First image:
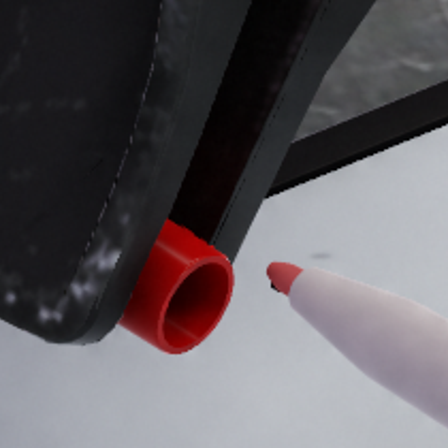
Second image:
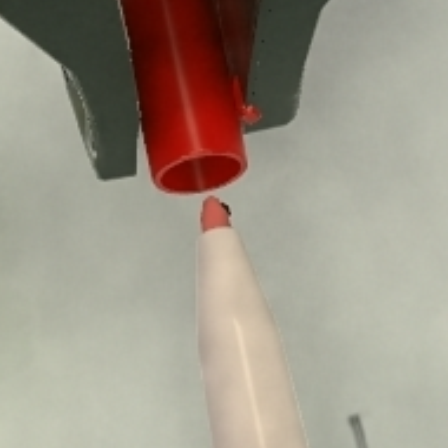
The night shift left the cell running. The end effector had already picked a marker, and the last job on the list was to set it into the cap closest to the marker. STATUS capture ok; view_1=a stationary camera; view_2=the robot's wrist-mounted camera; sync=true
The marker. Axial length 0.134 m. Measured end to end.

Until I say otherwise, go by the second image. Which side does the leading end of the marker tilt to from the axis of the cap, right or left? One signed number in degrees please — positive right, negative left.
+1
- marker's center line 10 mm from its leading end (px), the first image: (350, 315)
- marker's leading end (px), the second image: (211, 197)
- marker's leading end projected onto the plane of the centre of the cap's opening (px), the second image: (200, 146)
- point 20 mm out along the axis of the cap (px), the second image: (238, 352)
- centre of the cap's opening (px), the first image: (195, 305)
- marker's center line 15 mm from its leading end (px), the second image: (239, 338)
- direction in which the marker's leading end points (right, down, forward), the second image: [-0.17, -0.86, 0.49]
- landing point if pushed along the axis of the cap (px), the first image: (223, 239)
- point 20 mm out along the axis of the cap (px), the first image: (356, 406)
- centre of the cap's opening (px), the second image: (200, 173)

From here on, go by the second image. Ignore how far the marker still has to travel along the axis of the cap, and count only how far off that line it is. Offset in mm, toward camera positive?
7 mm
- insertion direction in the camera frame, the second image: [-0.18, -0.87, 0.47]
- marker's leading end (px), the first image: (269, 267)
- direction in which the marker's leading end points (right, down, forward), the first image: [-0.71, -0.44, 0.55]
